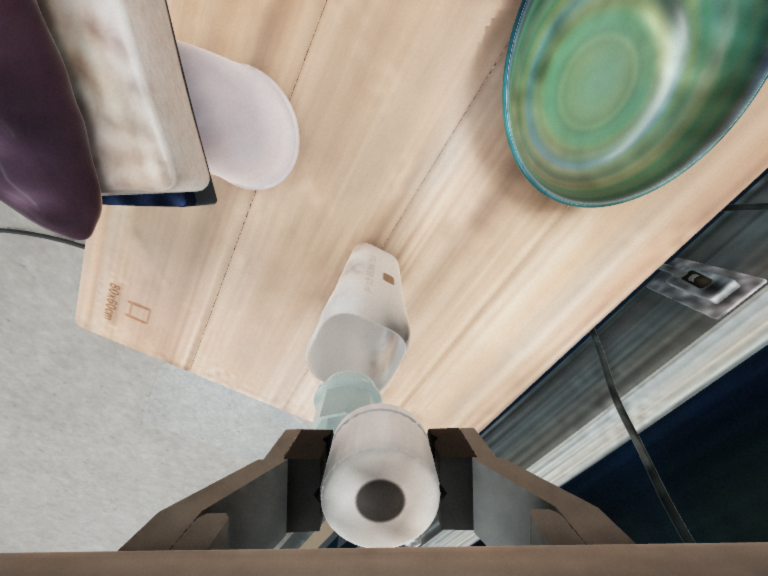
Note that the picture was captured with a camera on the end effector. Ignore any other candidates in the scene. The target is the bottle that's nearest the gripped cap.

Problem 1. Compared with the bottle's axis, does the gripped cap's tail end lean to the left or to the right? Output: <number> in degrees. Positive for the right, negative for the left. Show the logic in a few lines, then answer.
Leading end at (380, 446)
10 mm back along its center line: (380, 474)
If it were straight, that would be at (380, 481)
The difference has a component of 0.5 px to the left
At about 3.46 px/mm, that's 0.5 / 3.46 = 0.1 mm
Its tail end leans asin(0.1 / 10) = 1° that way, so its leading end points to the right
Final answer: -1
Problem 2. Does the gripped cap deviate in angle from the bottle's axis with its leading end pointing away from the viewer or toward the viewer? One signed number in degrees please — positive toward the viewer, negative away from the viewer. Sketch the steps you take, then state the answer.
If it were straight, the gripped cap would be seen about 56° from end-on
It's seen about 42° from end-on
Its tail end leans 56 - 42 = 14° toward the viewer, so its leading end points away from the viewer
Final answer: -14
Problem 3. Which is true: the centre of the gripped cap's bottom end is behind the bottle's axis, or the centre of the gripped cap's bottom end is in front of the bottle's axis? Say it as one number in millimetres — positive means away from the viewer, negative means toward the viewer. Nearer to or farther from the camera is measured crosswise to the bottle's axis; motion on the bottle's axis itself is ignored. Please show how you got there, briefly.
Leading end at (380, 446), bottle at (342, 436)
Gap along the axis ≈ 12.6 mm
Pushed straight on, it lands at (380, 413)
Its miss has a component of 25.5 px toward the viewer
Scale that way ≈ 1.83 px/mm
Offset = 25.5 / 1.83 = 13.9 mm
Final answer: -13.9
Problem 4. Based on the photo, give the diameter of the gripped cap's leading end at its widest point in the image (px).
96
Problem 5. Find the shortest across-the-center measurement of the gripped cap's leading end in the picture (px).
86
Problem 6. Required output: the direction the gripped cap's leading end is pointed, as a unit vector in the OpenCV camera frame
[-0.01, -0.15, 0.99]
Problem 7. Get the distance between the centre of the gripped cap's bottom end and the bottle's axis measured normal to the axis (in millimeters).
19.7
